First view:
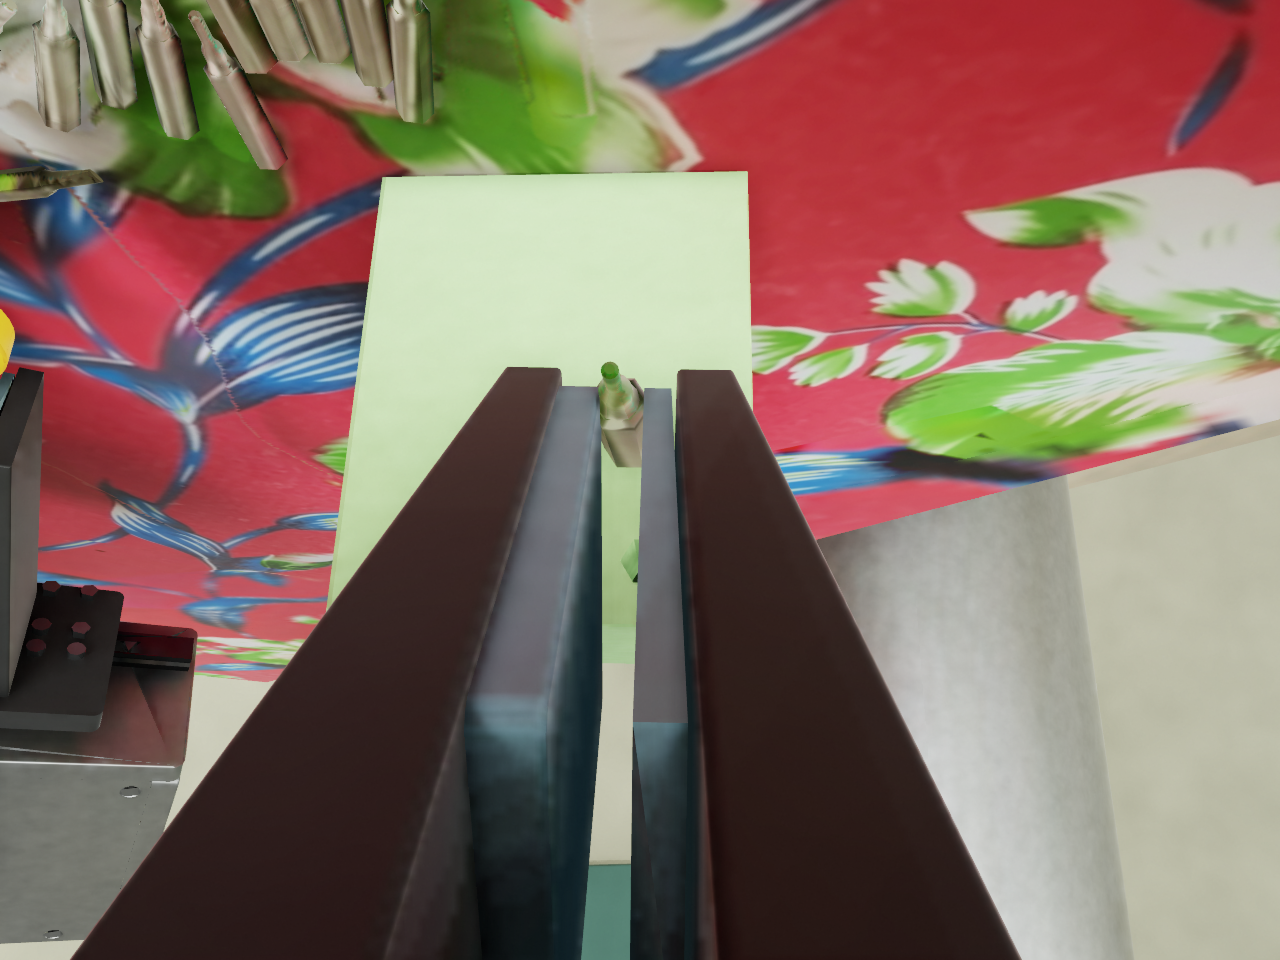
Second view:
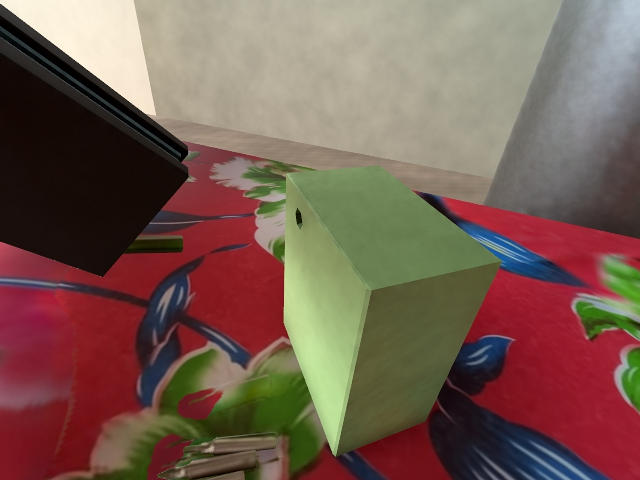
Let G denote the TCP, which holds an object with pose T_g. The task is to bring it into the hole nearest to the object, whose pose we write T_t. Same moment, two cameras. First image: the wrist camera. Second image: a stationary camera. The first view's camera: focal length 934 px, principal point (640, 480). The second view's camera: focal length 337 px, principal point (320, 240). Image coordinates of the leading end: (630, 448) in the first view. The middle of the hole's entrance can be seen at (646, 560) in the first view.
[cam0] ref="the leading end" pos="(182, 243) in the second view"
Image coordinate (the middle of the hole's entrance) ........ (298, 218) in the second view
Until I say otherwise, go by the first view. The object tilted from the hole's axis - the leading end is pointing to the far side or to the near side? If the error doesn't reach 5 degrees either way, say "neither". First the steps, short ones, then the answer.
If it were straight, the object would be seen about 21° from end-on
It's seen about 12° from end-on
Its rear end leans 21 - 12 = 9° to the near side, so its leading end points to the far side
Answer: Far side

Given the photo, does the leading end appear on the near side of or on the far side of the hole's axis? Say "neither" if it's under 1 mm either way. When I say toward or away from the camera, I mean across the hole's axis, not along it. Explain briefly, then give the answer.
The first view: leading end at (630, 448), hole at (646, 560)
The second view: leading end at (182, 243), hole at (298, 218)
Let g be the gap along the axis, d the offset away from the first view's camera, and s the offset to the right in the first view
s ≈ 0.3 mm
In the first view it looks 10.2 mm out along the axis: 0.25 g + 0.97 d = 10.2
In the second view it looks 29.5 mm out along the axis: 0.96 g + 0.11 d + 0.26 s = 29.5
Solving: g = 30.3 mm, d = 2.7 mm
Answer: Far side

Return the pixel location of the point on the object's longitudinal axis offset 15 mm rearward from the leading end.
(619, 407)

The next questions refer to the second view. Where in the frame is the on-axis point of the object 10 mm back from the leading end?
(137, 244)

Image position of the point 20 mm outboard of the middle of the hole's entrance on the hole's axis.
(224, 228)

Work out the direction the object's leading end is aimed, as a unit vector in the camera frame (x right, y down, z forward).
[0.91, -0.01, 0.41]

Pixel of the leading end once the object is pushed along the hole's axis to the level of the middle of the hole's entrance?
(298, 227)

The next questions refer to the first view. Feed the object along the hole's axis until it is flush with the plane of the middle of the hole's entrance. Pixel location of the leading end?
(645, 538)

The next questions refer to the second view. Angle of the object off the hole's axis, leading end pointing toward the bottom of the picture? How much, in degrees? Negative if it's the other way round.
8

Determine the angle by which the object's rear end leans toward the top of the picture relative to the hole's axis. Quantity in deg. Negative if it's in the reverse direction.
8
